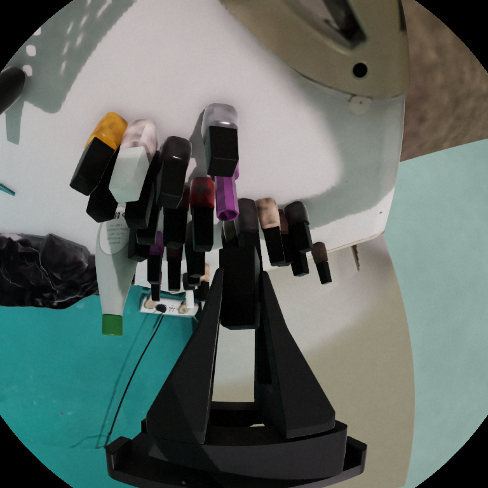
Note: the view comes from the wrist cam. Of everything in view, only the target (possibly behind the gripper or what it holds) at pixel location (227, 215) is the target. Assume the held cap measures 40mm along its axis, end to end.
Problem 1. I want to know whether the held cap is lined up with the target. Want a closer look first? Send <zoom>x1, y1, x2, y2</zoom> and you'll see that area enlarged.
<zoom>150, 160, 330, 340</zoom>
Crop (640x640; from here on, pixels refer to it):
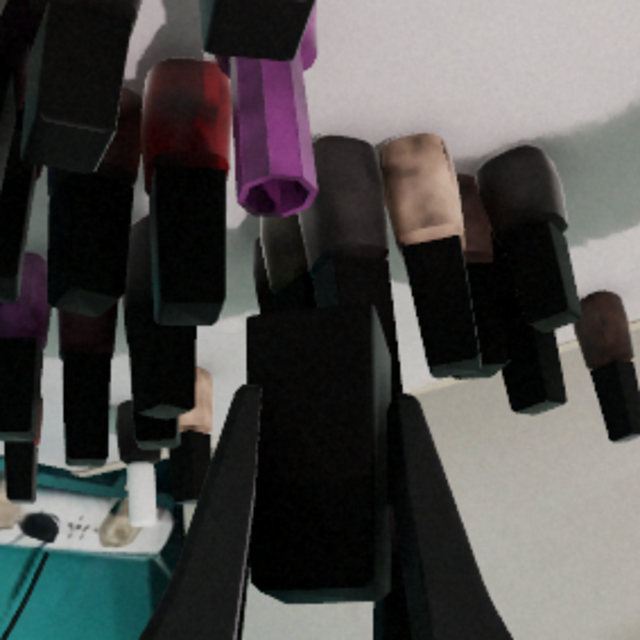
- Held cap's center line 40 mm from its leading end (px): (323, 596)
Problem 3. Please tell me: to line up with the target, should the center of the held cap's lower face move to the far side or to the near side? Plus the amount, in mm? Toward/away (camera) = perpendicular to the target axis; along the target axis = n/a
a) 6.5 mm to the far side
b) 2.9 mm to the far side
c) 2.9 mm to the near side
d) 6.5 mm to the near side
a
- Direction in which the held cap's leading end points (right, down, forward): [-0.01, -0.85, 0.52]
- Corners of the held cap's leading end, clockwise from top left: (243, 316), (373, 301), (391, 360), (278, 372)
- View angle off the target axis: 57°
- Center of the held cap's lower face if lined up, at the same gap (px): (291, 357)
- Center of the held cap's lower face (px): (321, 339)
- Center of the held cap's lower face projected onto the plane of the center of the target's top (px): (302, 174)
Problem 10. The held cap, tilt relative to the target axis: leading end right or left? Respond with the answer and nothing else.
Right
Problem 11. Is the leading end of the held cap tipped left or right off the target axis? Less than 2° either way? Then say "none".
Right
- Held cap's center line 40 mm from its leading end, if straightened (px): (352, 597)
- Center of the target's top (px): (276, 196)
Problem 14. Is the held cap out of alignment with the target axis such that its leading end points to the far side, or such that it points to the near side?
Far side
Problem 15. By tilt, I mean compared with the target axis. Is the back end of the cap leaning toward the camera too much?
Yes
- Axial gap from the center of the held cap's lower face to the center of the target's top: 31.6 mm
